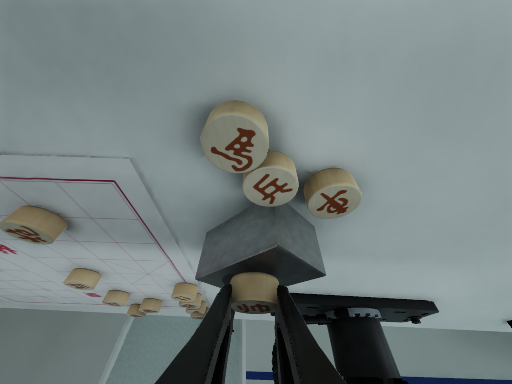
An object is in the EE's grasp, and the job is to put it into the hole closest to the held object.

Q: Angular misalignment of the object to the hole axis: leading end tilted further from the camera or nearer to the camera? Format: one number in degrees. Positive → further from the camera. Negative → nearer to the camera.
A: -0.3
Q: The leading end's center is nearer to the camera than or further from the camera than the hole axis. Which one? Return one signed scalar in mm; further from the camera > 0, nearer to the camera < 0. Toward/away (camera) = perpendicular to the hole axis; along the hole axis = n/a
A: -13.7
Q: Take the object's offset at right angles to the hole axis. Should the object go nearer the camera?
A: No
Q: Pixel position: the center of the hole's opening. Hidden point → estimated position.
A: [246, 281]
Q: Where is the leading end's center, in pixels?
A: [254, 280]
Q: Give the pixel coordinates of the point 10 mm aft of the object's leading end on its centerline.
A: [254, 302]
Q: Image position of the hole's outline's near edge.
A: [246, 271]
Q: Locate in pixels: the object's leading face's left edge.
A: [230, 279]
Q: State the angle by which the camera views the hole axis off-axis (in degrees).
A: 71.0
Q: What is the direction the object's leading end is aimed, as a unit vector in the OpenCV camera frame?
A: [0.02, -0.71, 0.71]
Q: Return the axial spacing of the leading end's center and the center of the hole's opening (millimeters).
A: 4.0
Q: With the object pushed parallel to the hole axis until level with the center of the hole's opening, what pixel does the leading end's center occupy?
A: [254, 272]
